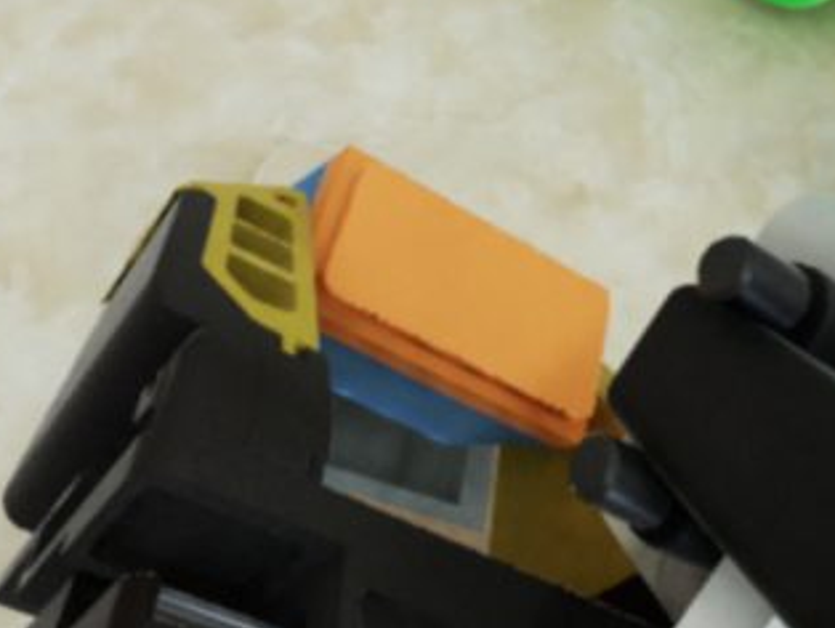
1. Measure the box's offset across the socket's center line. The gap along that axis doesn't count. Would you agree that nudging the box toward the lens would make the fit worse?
No

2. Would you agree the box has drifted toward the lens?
No

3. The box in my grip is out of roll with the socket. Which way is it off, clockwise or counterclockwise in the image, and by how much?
Clockwise, by 5.9°.

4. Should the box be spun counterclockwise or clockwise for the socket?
Counterclockwise

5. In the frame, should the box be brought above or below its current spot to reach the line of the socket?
Below
